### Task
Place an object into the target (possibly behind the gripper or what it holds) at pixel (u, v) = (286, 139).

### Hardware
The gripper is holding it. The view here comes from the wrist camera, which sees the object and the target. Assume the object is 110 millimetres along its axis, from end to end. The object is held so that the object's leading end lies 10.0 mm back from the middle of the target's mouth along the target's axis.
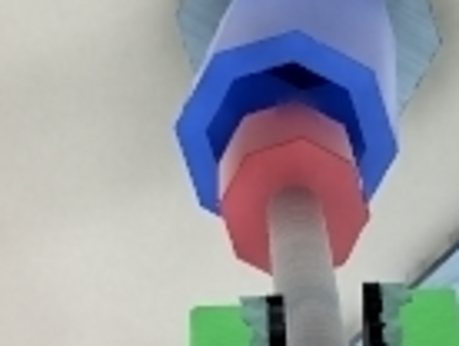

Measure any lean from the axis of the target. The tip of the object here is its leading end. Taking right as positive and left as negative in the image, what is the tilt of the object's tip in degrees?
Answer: -5°
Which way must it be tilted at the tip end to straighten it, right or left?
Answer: right
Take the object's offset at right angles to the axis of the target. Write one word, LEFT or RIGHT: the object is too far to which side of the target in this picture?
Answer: RIGHT
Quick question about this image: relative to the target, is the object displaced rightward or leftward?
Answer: It's displaced rightward.
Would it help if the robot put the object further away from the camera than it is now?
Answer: No
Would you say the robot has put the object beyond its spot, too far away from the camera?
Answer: Yes
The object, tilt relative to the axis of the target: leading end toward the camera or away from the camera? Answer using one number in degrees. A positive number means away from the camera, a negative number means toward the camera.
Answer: +2
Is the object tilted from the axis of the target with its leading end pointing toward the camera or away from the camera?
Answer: away
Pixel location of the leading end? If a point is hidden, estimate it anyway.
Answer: (289, 168)
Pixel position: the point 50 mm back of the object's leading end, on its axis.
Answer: (305, 285)
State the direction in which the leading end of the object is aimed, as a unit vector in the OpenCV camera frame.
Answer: [-0.08, -0.22, 0.97]
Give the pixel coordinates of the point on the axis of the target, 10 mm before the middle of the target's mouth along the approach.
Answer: (282, 158)
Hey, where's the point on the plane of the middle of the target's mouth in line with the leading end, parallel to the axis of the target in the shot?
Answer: (292, 149)
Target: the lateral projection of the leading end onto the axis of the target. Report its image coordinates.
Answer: (282, 158)
